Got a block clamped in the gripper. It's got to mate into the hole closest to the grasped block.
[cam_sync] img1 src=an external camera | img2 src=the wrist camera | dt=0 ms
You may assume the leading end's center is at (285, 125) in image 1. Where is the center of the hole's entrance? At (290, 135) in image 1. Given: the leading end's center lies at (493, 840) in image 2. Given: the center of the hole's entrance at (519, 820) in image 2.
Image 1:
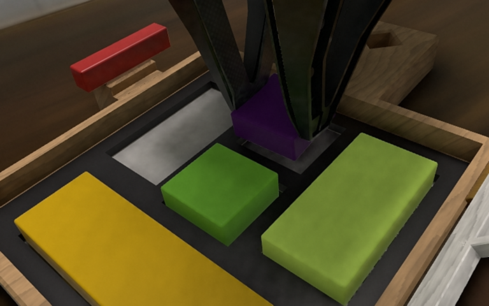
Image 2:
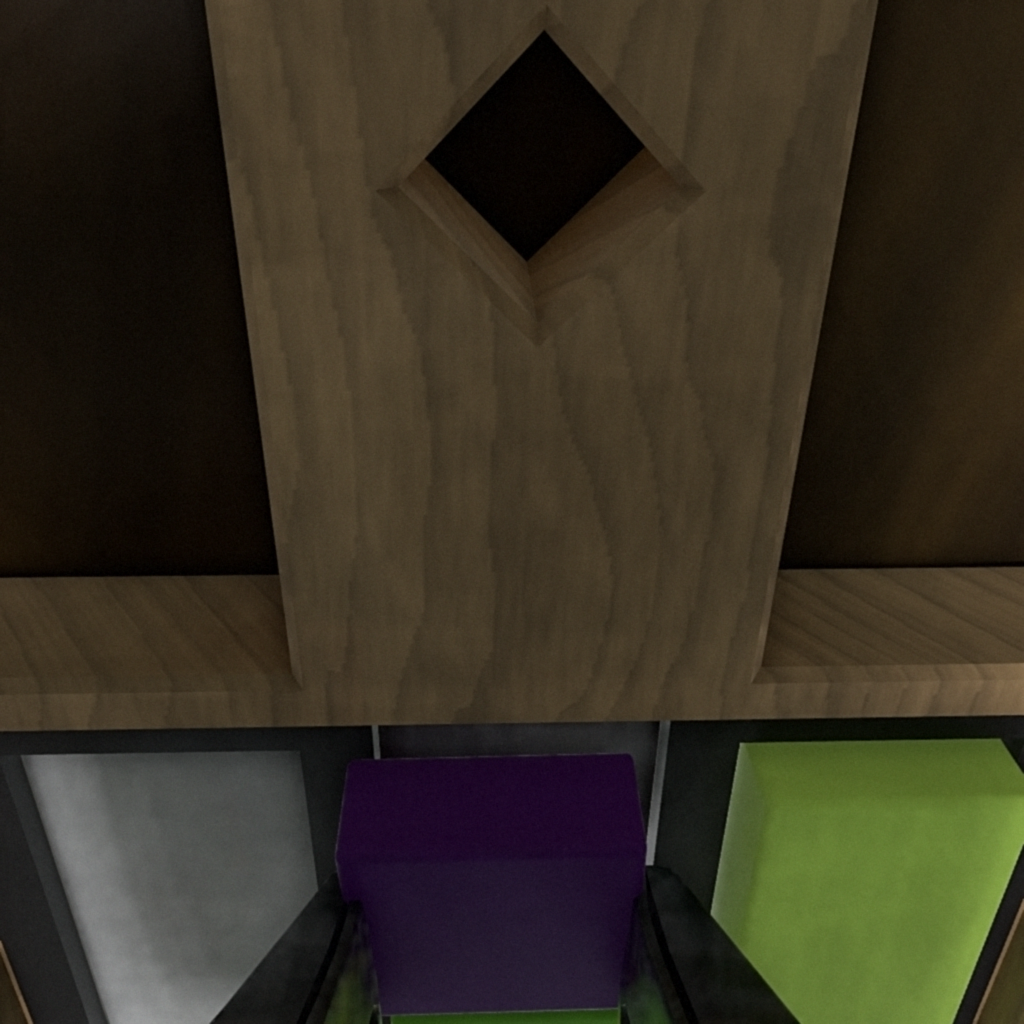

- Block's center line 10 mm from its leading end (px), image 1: (282, 105)
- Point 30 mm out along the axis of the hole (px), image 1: (289, 65)
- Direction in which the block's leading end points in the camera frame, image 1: [0.16, 0.69, 0.71]
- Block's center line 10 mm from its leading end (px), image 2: (494, 930)
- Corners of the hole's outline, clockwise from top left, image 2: (369, 716), (672, 711), (648, 910), (386, 916)
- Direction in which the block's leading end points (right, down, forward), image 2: [-0.02, -0.59, 0.81]
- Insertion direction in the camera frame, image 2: [-0.03, -0.50, 0.86]
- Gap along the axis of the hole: 3.0 mm
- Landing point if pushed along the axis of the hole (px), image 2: (492, 818)
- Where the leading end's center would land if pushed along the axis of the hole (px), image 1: (285, 131)
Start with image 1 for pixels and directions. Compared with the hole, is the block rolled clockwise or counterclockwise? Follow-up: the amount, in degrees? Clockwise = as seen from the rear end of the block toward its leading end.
Counterclockwise, 1°
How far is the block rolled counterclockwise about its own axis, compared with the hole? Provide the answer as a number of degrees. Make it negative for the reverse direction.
1
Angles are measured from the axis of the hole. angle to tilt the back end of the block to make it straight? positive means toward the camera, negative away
-4°
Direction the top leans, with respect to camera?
Toward the camera.
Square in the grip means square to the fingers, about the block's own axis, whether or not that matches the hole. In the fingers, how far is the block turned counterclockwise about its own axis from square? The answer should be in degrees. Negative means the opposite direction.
0
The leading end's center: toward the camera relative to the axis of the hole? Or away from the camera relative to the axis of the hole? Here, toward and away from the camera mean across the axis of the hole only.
Away
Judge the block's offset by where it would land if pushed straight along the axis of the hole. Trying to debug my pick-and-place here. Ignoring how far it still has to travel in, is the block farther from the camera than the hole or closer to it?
Farther
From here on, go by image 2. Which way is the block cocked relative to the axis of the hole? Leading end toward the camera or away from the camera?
Toward
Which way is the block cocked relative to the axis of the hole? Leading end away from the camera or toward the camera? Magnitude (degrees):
Toward, 6°
